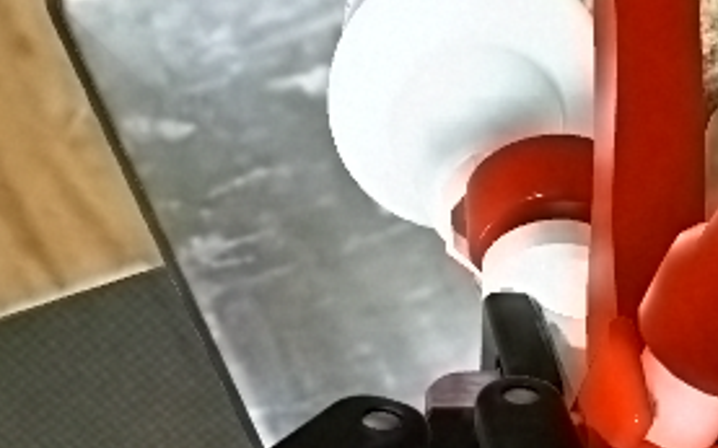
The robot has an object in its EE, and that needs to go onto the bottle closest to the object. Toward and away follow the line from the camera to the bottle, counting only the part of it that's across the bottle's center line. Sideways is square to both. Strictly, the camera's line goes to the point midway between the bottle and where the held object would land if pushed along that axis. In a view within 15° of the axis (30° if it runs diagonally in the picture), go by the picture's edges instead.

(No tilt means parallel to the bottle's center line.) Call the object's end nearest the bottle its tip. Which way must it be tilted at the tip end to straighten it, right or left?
left

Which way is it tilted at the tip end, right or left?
right

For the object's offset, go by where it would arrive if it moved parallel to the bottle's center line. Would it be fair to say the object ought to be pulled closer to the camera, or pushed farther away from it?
pushed

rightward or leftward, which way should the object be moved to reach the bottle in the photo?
leftward

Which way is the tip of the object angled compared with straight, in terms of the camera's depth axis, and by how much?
Toward the camera, 23°
